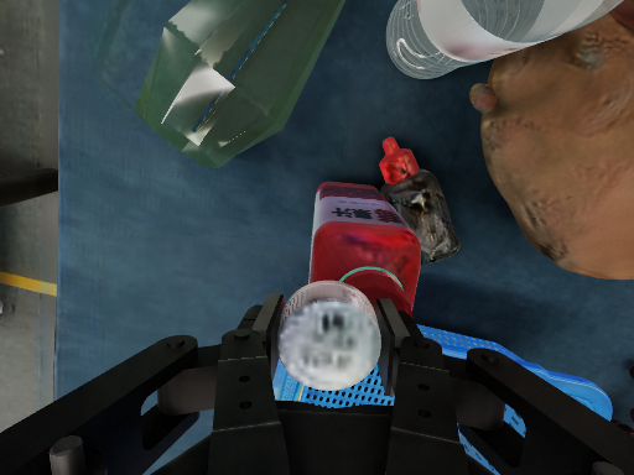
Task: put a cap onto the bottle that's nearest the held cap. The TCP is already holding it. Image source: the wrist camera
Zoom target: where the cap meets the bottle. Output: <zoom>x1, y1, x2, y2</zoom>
<zoom>230, 150, 480, 400</zoom>
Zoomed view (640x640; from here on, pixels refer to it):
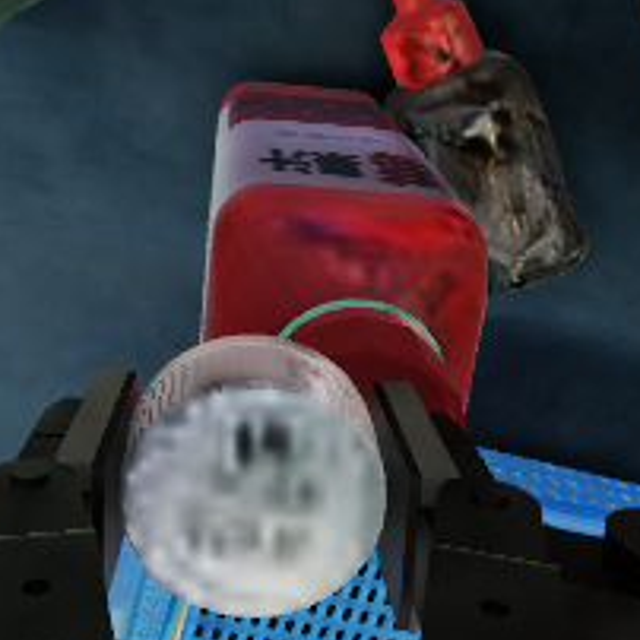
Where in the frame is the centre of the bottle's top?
x=367, y=440
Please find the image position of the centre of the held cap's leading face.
x=250, y=449
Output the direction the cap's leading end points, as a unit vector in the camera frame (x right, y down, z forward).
[0.02, -0.26, 0.97]
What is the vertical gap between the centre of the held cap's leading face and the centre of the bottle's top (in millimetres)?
5.8
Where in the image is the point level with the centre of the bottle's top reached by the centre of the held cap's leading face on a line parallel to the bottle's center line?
x=250, y=430
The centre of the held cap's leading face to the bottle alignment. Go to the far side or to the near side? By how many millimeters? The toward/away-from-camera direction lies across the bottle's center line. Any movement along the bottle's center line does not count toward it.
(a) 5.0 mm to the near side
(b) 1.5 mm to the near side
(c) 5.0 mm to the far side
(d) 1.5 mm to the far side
c
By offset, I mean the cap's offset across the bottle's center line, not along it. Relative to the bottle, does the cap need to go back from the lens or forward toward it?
Back from the lens, 5.0 mm.
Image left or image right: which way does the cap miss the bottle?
Image left
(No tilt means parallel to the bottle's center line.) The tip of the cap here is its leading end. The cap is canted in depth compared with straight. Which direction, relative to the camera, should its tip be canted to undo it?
Toward the camera
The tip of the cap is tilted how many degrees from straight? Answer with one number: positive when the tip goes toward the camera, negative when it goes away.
-4°
